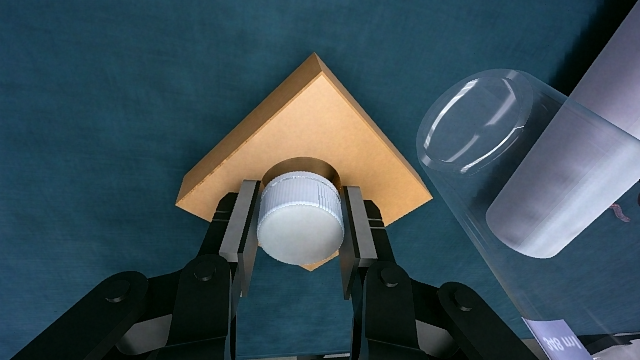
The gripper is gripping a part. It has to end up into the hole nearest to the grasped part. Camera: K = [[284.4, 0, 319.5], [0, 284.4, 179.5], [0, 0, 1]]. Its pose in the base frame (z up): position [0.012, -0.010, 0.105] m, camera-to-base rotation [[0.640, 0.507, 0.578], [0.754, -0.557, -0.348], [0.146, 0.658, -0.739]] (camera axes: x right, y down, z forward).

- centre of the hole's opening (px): (300, 189)
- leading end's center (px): (300, 204)
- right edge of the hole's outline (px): (340, 183)
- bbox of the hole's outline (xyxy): [259, 156, 340, 216]
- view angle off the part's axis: 39 degrees
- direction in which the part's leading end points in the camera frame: [-0.03, -0.56, 0.83]
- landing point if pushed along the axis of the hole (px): (299, 193)
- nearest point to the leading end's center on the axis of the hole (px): (302, 200)
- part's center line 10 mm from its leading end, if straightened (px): (303, 223)
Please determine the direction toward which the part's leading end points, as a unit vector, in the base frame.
[0.17, 0.01, -0.98]
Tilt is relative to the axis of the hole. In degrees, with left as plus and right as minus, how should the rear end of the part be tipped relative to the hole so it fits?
-6°
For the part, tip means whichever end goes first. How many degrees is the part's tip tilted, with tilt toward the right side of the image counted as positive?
6°
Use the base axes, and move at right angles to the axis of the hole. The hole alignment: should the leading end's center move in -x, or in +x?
-x
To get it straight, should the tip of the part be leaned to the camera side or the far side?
Lean it 8° to the camera side.
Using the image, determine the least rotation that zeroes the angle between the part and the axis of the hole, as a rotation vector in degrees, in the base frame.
[0, 10, 0]
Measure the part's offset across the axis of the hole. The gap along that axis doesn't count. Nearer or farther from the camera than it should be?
farther
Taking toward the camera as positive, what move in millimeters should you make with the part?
2.2 mm
